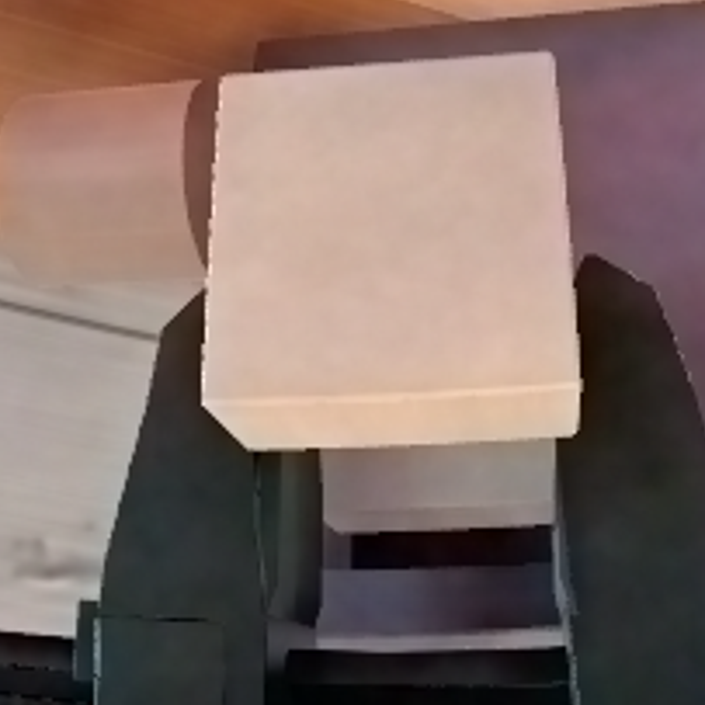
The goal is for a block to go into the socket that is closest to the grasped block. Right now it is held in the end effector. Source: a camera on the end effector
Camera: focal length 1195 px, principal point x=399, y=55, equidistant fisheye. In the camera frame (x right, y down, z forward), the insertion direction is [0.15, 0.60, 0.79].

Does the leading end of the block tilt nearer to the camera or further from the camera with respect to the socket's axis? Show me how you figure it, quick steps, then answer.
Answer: If it were straight, the block would be seen about 21° from end-on
It's seen about 15° from end-on
Its tail end leans 21 - 15 = 6° nearer to the camera, so its leading end points further from the camera
Final answer: further
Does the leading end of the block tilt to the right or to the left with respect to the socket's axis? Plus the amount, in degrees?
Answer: 0°
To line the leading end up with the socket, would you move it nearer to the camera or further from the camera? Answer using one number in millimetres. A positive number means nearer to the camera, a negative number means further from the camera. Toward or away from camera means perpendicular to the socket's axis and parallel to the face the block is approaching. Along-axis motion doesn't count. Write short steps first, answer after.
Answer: Leading end at x=449, y=415, socket at x=430, y=453
Gap along the axis ≈ 3.6 mm
Pushed straight in, it lands at x=452, y=425
Its miss has a component of 19.0 px further from the camera
Scale that way ≈ 7.31 px/mm
Offset = 19.0 / 7.31 = 2.6 mm
Final answer: 2.6
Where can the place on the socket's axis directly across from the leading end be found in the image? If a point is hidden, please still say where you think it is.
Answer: x=426, y=444
